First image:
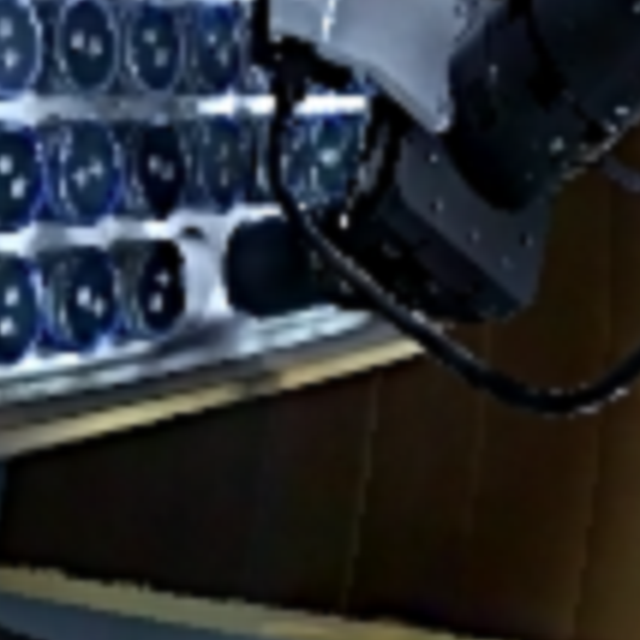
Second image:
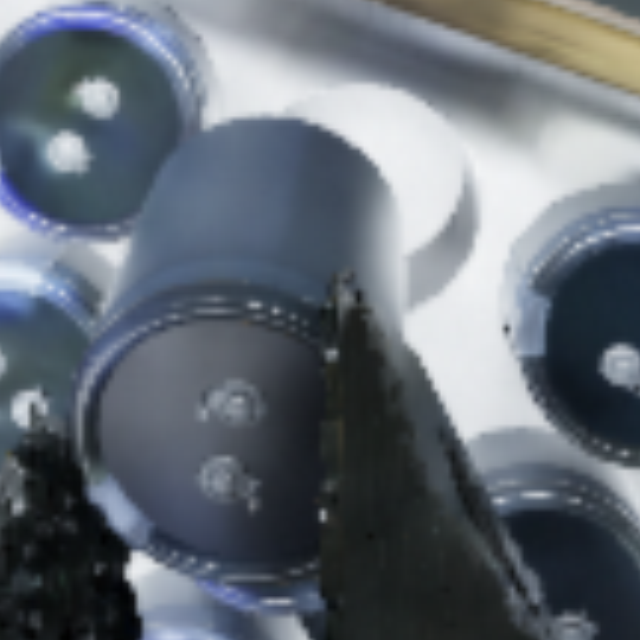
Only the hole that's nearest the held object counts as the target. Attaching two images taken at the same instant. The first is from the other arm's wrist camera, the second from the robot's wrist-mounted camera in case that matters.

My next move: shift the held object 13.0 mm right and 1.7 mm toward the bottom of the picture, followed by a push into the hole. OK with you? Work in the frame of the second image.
No. Tilt the held object's rear end 13° toward the top of the picture, pivoting on its leading end. Then make that move, and guide it straight in.

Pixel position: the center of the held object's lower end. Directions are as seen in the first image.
(256,271)

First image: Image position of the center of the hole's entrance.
(188,277)

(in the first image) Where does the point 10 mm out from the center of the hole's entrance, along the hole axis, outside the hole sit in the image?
(206,279)

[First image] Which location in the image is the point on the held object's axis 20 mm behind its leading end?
(293,261)

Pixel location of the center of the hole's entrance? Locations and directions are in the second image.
(361,202)

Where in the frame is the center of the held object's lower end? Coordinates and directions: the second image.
(273,232)

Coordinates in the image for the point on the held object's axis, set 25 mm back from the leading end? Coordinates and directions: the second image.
(254,325)

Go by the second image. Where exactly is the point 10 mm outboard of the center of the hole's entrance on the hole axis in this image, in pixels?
(362,217)

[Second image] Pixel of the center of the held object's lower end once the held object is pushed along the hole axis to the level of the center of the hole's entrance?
(283,189)

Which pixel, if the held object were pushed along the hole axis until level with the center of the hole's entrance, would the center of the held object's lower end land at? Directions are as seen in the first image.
(205,267)

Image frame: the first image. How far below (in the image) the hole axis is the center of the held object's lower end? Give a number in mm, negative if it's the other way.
-4.2

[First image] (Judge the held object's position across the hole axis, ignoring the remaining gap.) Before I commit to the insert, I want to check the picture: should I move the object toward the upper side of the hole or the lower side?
Move it toward the lower side in the picture.
